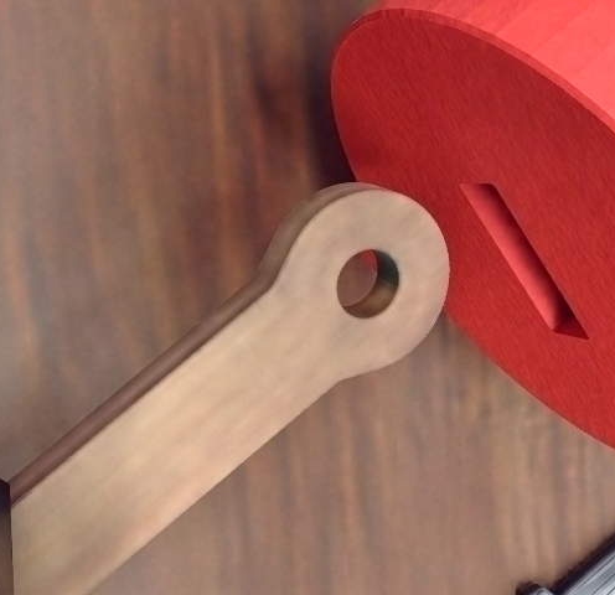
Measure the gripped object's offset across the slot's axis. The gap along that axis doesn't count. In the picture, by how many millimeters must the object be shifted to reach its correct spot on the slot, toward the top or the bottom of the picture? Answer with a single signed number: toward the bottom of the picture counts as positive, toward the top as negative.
+13.3 mm
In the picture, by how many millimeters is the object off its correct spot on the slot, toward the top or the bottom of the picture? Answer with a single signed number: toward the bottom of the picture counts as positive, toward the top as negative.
-13.3 mm
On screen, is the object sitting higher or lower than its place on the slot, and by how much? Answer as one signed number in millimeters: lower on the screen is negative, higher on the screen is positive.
+13.3 mm
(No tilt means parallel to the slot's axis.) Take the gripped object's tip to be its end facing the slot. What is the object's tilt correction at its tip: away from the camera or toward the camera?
The tip needs 4° away from the camera.
